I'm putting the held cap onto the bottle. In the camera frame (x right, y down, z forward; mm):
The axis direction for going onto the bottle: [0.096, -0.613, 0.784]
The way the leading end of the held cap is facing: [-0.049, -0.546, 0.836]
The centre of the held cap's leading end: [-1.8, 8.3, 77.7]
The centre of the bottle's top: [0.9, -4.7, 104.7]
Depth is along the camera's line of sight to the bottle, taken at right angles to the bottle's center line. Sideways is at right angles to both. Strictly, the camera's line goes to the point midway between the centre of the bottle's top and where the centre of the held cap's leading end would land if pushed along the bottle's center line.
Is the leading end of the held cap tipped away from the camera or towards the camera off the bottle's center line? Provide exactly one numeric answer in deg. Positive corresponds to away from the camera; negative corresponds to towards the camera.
6
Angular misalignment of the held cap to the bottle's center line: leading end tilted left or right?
left
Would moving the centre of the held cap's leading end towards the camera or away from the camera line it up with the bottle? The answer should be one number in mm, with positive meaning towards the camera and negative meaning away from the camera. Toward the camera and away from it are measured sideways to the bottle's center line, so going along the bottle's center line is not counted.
-6
